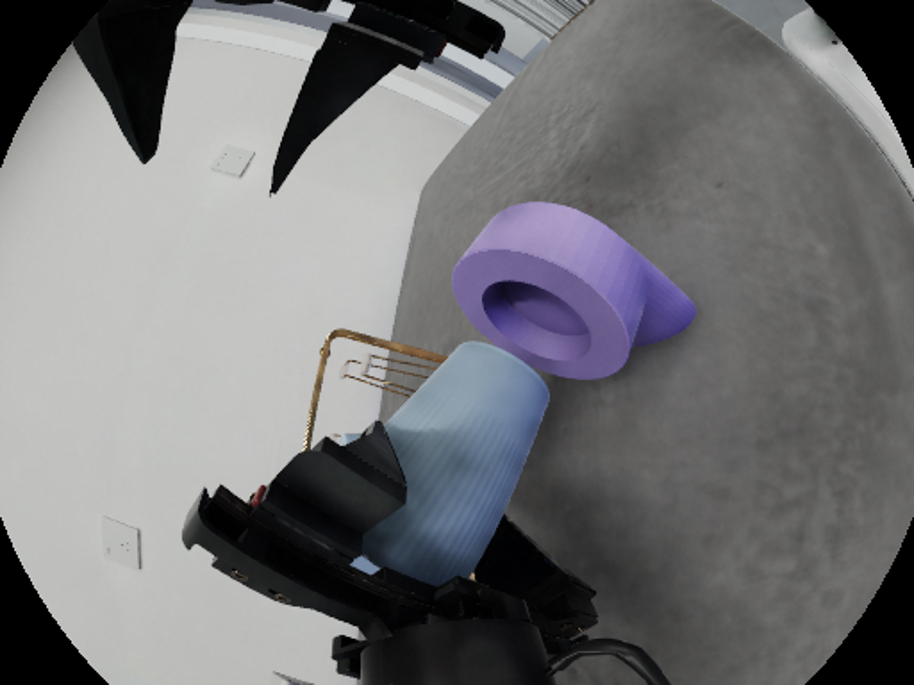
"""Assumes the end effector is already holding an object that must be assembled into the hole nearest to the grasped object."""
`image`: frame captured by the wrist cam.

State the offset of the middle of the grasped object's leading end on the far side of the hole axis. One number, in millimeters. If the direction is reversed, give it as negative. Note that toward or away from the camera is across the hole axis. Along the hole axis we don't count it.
+20.6
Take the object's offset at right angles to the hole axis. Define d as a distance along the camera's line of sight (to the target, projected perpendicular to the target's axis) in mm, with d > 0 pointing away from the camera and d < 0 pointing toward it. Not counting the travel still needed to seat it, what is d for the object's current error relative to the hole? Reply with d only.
20.6
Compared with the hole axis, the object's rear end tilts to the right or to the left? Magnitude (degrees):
1 deg left
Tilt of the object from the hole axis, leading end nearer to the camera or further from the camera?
further
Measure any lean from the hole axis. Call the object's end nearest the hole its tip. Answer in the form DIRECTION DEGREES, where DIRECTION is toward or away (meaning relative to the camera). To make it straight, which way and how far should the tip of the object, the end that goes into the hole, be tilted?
toward 2
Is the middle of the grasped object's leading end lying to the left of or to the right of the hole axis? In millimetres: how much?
1.5 mm left
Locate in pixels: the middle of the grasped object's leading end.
(503, 374)
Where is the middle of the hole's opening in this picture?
(534, 324)
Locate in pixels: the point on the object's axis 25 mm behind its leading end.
(479, 412)
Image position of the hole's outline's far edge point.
(521, 347)
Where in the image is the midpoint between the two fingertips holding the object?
(431, 467)
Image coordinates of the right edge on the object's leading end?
(547, 401)
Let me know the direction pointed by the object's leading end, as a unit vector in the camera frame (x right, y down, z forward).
[0.53, -0.75, 0.39]
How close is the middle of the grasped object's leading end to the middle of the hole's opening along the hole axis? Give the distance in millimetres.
25.2 mm
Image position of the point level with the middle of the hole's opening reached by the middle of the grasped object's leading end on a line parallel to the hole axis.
(523, 339)
